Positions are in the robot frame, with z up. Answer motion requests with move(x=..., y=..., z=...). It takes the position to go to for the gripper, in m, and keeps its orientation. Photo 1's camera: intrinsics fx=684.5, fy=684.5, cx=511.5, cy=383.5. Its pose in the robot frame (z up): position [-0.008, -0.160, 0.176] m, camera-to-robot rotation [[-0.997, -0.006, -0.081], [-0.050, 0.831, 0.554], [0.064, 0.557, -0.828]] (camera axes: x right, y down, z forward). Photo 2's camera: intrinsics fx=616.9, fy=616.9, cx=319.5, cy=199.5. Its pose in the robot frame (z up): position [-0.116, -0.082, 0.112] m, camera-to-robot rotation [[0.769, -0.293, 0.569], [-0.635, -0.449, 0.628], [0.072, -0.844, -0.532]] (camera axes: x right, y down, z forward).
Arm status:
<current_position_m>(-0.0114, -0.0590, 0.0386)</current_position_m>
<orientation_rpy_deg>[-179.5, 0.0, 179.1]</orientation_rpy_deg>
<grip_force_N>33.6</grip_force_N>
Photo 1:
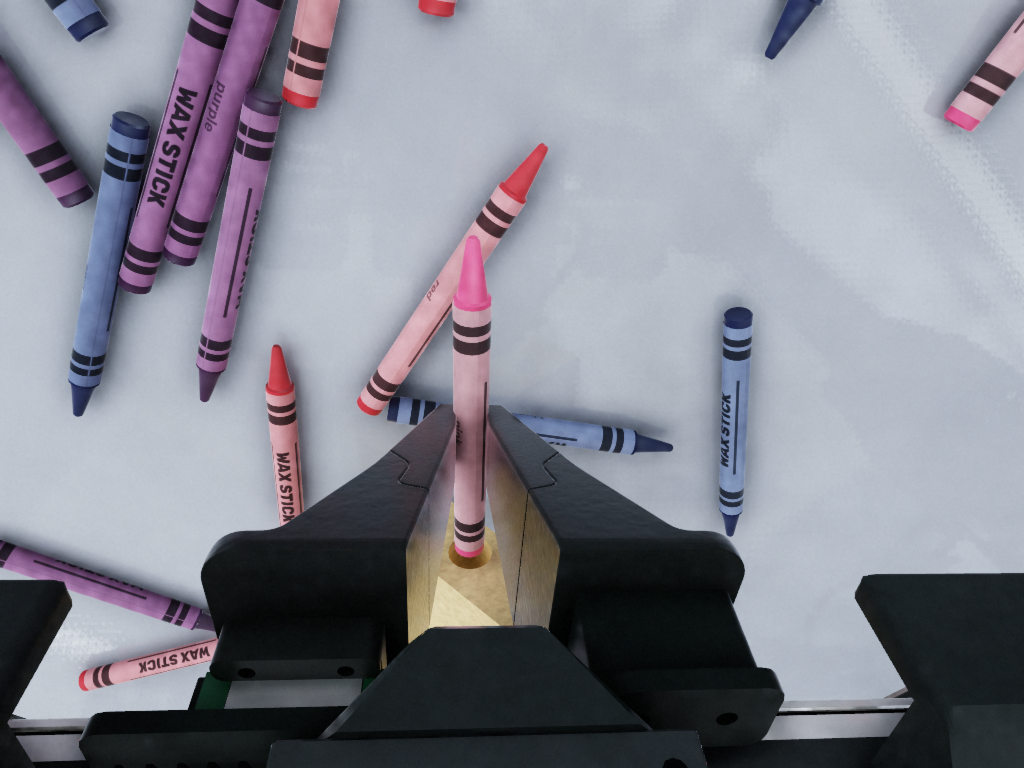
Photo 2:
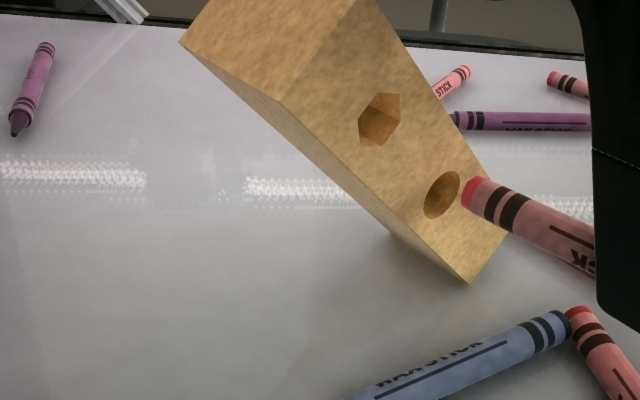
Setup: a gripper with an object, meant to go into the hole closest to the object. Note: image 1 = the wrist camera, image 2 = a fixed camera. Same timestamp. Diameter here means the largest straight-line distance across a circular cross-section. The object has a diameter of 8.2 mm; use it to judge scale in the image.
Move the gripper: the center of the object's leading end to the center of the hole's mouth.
move(x=-0.0118, y=-0.0519, z=0.0340)
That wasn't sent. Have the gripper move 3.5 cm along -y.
move(x=-0.0114, y=-0.0940, z=0.0386)
